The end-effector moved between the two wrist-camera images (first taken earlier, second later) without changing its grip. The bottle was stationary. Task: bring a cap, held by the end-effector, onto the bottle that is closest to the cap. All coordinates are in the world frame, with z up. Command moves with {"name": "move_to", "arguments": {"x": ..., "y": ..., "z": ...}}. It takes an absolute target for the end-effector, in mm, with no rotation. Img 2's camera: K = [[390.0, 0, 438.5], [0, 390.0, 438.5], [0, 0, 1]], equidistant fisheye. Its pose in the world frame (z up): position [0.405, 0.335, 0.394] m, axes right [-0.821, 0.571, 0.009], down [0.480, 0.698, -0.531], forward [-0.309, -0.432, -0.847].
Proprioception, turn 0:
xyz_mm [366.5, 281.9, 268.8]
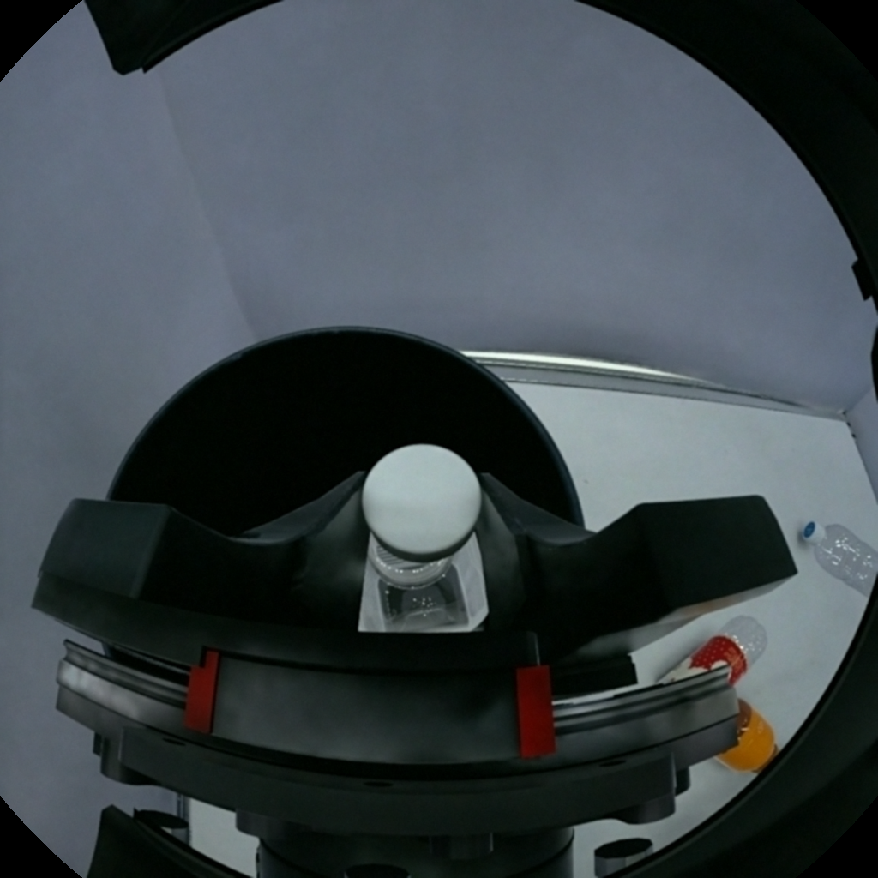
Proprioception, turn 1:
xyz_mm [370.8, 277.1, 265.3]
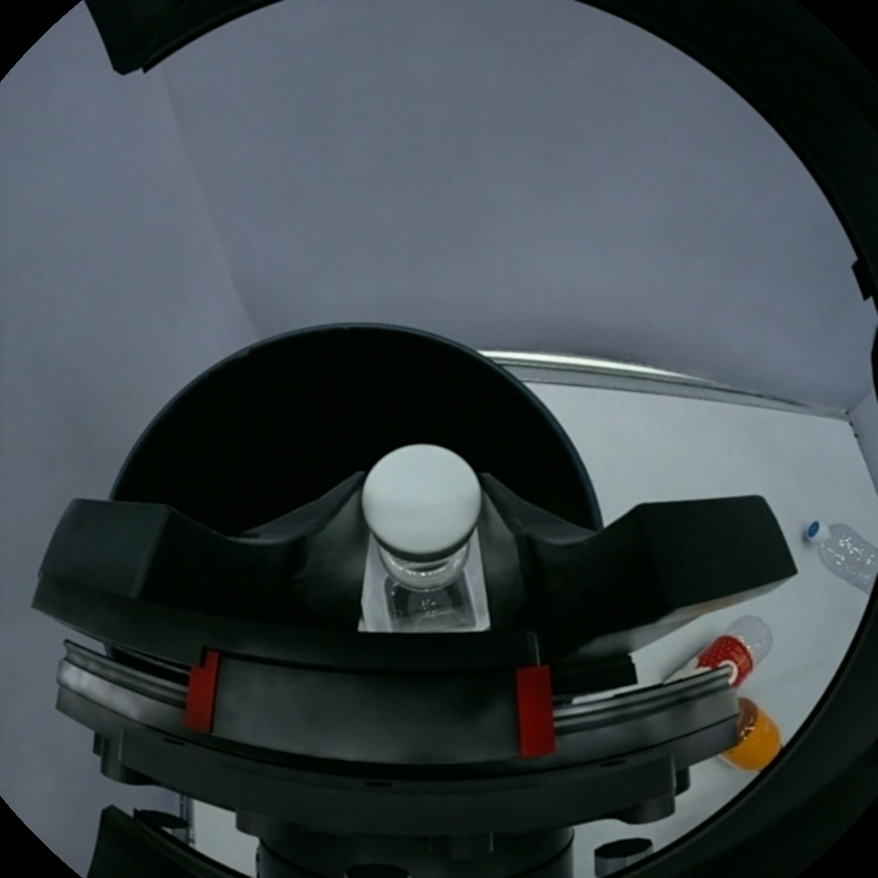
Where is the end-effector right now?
[370.8, 277.1, 265.3]

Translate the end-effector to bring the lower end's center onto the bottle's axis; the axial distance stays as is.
{"name": "move_to", "arguments": {"x": 372.3, "y": 278.0, "z": 265.3}}

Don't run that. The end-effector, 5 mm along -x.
{"name": "move_to", "arguments": {"x": 365.8, "y": 277.1, "z": 265.3}}
